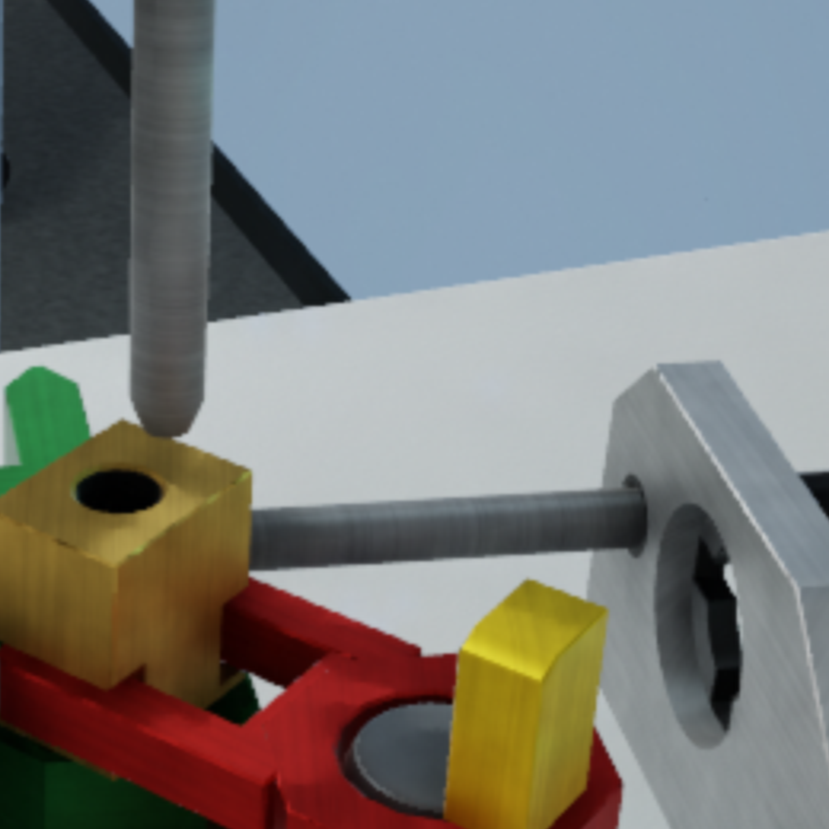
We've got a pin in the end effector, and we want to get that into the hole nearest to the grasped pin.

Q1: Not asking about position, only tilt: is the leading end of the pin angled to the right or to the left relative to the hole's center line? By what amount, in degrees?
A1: 0.8° right

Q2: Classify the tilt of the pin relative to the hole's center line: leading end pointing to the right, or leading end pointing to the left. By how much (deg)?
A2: 0.8° right

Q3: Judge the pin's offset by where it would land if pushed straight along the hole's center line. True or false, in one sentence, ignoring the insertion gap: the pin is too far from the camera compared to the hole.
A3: True, it is too far from the camera.

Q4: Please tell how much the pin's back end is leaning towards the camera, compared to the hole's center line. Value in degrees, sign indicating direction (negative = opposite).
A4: -1.2

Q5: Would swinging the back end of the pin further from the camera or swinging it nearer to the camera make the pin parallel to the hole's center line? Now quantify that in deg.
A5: 1.2° nearer
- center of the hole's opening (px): [118, 488]
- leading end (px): [166, 428]
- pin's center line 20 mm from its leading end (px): [169, 257]
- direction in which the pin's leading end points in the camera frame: [-0.01, 0.86, 0.52]
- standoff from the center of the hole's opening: 5 mm
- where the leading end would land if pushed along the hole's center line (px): [164, 466]
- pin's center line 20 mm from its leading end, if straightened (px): [172, 259]
